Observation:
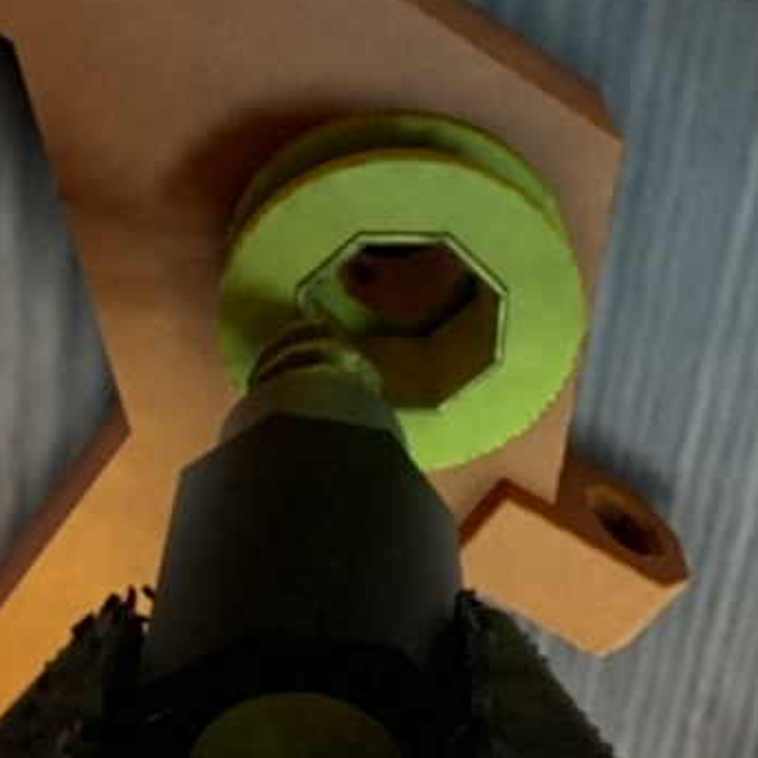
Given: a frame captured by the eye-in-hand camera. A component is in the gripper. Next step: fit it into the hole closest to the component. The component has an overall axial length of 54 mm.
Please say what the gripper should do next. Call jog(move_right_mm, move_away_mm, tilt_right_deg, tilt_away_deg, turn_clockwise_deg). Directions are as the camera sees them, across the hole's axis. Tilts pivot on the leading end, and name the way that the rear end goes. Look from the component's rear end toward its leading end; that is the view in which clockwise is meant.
jog(7.9, -3.3, 0, 6, 0)
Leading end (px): [316, 373]
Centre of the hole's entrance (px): [399, 327]
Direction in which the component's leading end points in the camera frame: [0.01, -0.33, 0.94]
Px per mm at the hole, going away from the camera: 9.3
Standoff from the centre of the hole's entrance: 2 mm
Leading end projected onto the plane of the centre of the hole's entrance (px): [316, 359]
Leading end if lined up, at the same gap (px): [401, 340]
